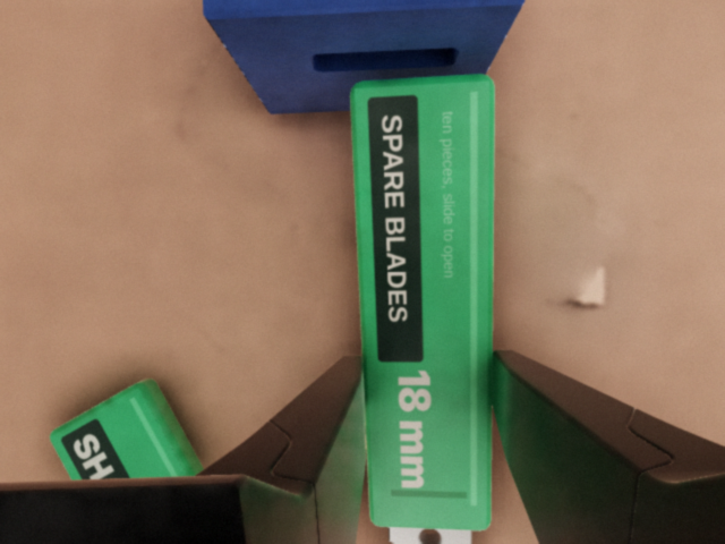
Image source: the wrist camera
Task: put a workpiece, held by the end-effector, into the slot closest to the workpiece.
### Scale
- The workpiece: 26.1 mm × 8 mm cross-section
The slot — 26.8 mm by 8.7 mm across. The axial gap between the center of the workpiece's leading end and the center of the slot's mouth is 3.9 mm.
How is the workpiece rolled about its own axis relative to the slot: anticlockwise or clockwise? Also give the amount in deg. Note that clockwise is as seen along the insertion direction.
Anticlockwise, 6°
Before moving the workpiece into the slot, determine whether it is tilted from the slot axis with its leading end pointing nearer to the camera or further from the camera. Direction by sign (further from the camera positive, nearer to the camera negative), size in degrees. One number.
-13
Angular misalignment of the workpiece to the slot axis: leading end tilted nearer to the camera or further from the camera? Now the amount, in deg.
Nearer, 13°
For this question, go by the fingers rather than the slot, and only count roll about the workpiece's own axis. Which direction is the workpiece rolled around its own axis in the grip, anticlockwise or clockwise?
Anticlockwise
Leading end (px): (421, 78)
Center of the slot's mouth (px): (384, 60)
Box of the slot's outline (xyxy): [308, 47, 460, 72]
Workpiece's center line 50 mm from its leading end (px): (426, 337)
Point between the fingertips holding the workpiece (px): (419, 378)
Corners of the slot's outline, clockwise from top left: (308, 54), (460, 47), (454, 66), (314, 72)
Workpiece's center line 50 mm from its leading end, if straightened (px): (430, 352)
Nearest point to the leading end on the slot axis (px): (385, 81)
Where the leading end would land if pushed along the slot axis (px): (420, 57)
